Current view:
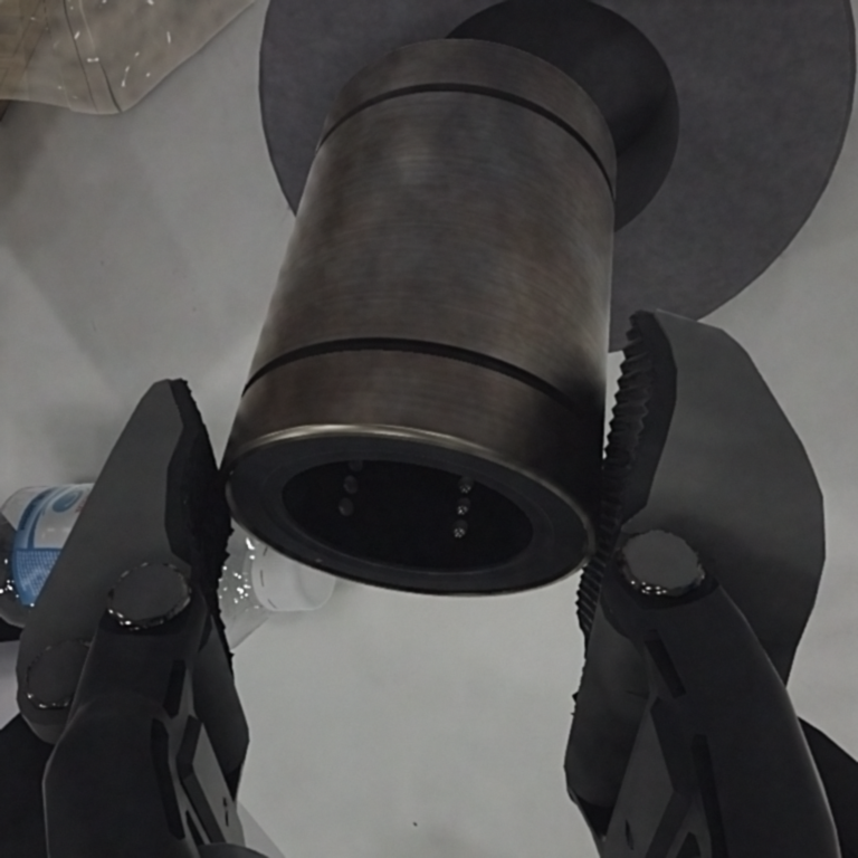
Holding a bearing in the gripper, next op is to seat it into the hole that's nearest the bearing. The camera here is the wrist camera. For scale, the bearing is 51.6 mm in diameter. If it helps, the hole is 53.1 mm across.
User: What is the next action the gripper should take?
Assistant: Tilt the bearing's tail end 15° towards the camera, pivoting on its leading end. Move the bearing 12 mm right and 3 mm away from the camera. Then guide it straight in.

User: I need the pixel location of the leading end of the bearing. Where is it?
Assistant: [467, 169]

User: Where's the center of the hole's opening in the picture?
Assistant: [540, 138]

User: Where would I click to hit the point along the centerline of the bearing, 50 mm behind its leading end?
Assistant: [426, 406]

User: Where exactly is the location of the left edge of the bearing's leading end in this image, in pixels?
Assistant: [323, 148]

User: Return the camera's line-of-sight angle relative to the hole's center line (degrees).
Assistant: 26°

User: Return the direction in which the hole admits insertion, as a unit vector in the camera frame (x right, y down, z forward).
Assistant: [0.14, -0.69, 0.70]

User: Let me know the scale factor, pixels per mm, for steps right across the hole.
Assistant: 5.1

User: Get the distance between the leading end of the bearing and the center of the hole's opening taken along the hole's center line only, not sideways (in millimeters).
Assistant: 23 mm

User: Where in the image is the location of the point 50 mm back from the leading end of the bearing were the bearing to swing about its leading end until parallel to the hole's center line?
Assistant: [425, 346]

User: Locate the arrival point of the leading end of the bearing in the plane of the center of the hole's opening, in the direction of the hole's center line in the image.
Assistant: [480, 112]
